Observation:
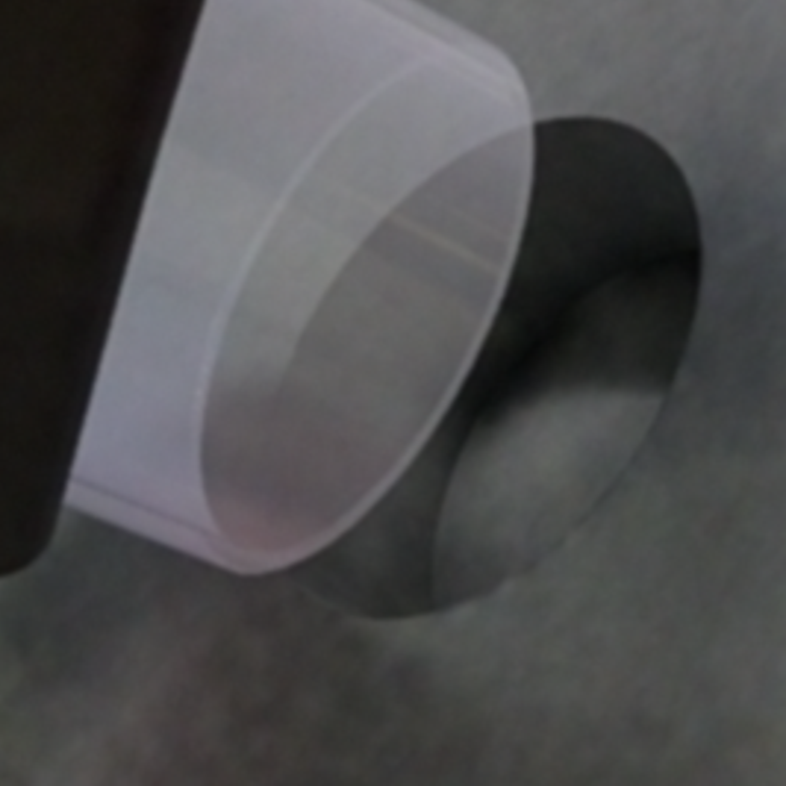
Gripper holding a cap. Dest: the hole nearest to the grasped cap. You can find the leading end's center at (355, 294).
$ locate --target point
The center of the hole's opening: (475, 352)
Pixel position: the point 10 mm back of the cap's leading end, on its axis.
(164, 203)
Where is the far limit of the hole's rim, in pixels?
(349, 257)
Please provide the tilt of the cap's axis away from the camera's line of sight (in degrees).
64°
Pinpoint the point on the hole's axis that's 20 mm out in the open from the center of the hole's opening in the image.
(182, 129)
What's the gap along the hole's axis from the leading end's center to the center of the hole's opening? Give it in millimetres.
8 mm
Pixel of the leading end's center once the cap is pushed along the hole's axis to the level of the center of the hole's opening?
(473, 382)
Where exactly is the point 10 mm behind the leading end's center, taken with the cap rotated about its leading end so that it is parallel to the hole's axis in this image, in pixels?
(201, 179)
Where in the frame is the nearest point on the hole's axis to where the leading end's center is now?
(359, 263)
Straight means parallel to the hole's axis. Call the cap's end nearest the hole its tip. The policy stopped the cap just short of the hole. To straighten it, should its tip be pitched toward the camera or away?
Its tip should be pitched away from the camera.
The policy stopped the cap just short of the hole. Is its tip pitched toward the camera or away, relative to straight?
Its tip is pitched toward the camera.
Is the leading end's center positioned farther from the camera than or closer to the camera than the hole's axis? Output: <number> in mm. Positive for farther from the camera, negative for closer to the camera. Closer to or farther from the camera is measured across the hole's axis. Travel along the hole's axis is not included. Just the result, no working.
-1
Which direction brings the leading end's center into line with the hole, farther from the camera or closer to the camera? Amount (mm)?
farther, 1 mm
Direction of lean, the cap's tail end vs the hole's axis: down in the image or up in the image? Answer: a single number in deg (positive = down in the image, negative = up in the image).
10
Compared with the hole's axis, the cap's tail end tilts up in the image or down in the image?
down
